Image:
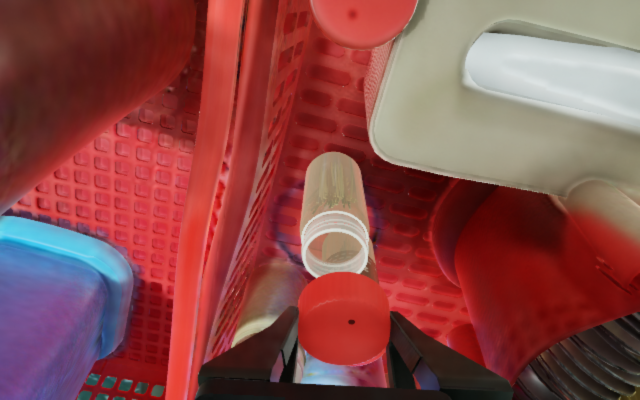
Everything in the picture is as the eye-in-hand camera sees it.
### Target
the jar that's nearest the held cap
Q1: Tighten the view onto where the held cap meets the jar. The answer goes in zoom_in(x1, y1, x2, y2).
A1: zoom_in(250, 200, 430, 380)
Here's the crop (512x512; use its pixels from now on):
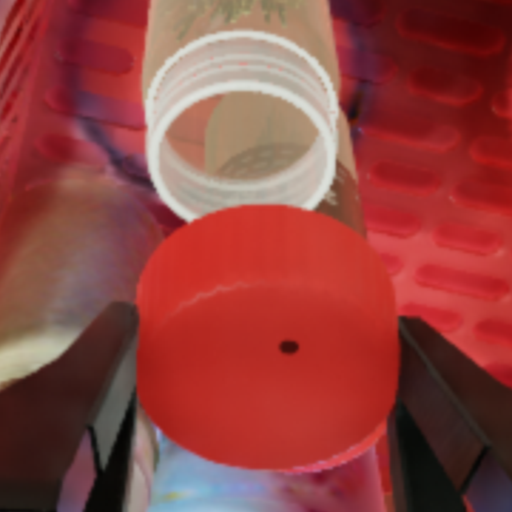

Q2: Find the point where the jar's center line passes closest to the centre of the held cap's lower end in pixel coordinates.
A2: (244, 264)

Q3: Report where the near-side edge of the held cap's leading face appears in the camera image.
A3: (262, 202)

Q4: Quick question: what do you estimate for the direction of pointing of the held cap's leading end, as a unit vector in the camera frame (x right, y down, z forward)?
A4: [0.03, -0.48, 0.88]

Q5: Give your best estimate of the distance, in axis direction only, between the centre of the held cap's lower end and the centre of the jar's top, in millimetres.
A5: 28 mm

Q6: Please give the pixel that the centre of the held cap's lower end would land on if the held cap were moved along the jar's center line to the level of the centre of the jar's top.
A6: (260, 201)

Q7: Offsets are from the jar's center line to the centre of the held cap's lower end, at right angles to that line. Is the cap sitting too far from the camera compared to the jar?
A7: Yes

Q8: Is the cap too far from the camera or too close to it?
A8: Too far from the camera, by 9 mm.

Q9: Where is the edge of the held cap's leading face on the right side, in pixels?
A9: (395, 303)

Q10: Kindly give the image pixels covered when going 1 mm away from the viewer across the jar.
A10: 4.5

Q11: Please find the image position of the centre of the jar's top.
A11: (242, 162)

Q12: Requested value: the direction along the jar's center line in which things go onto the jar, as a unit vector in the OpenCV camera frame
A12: [0.02, -0.48, 0.88]

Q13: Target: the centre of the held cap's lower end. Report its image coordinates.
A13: (265, 305)

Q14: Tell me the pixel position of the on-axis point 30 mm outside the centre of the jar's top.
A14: (244, 275)

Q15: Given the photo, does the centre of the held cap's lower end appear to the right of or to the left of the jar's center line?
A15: right

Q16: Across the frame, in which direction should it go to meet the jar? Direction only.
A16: left

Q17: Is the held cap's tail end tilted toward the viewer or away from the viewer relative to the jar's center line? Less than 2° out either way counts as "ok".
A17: ok

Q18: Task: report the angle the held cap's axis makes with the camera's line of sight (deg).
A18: 43°

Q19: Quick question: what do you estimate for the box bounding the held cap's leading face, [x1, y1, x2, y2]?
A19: [136, 202, 395, 398]
